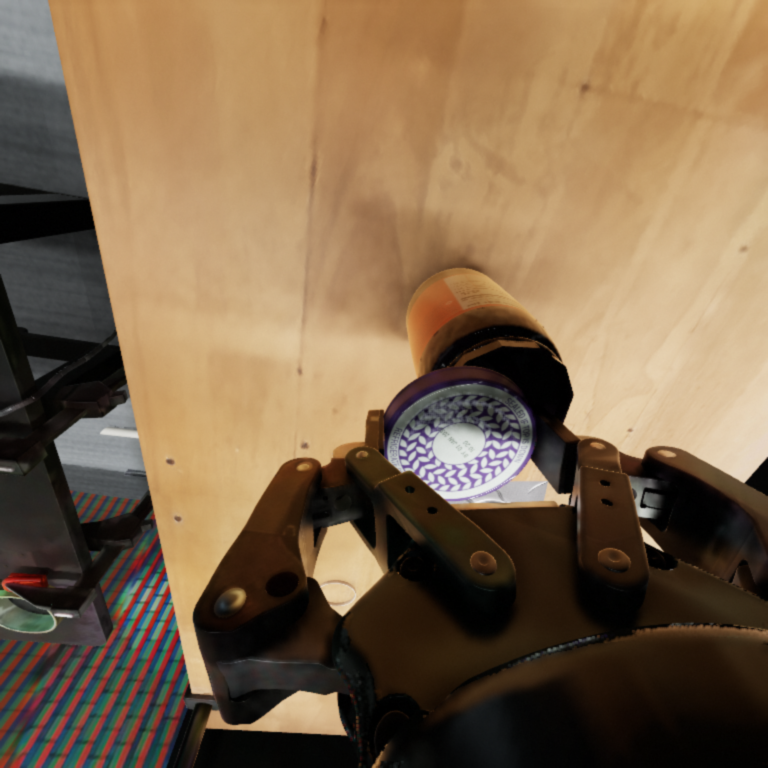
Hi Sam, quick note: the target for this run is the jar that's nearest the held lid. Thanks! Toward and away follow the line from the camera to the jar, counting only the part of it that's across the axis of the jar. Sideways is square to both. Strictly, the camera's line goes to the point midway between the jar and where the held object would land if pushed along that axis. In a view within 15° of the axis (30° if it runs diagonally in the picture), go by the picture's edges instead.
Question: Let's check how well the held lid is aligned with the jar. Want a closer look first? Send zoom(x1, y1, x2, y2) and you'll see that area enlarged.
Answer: zoom(270, 220, 670, 620)
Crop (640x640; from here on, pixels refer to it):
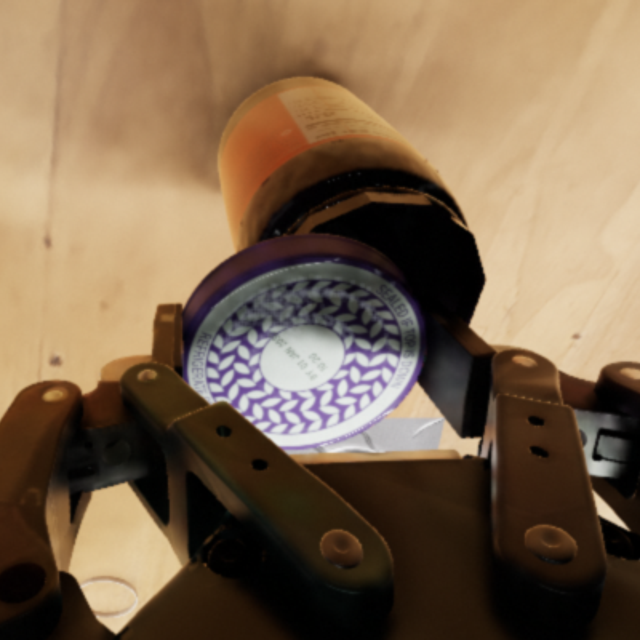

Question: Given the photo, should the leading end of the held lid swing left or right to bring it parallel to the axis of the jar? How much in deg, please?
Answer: right, 1 degree
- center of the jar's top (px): (376, 298)
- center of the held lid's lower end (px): (295, 339)
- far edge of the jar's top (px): (403, 373)
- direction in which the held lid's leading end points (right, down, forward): [-0.03, -0.49, 0.87]
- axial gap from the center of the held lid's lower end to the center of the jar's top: 7 mm
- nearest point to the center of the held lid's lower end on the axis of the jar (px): (383, 312)
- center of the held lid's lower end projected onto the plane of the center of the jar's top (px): (291, 325)
